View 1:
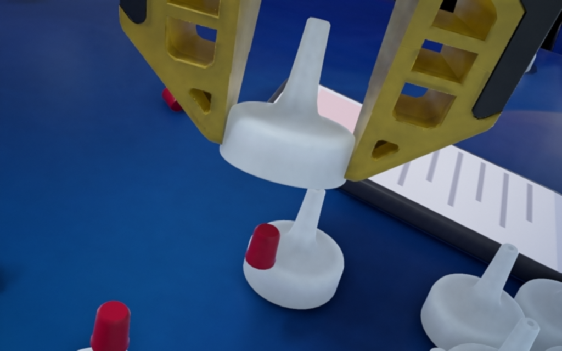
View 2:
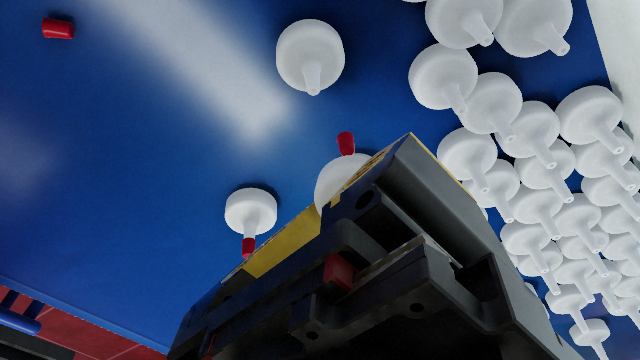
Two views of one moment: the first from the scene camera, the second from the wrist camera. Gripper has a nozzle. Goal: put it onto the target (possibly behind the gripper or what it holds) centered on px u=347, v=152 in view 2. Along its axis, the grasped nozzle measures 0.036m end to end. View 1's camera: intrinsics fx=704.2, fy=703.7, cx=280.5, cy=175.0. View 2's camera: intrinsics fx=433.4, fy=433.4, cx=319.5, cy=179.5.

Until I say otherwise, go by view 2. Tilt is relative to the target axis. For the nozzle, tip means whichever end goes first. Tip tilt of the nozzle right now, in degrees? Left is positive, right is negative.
-10°
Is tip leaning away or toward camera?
away
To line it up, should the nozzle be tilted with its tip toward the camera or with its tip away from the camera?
Tilt it 12° with its tip toward the camera.
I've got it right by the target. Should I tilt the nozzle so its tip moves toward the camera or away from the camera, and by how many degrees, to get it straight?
Tip toward the camera, 12°
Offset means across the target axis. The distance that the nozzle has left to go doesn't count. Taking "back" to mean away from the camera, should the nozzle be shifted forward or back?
forward
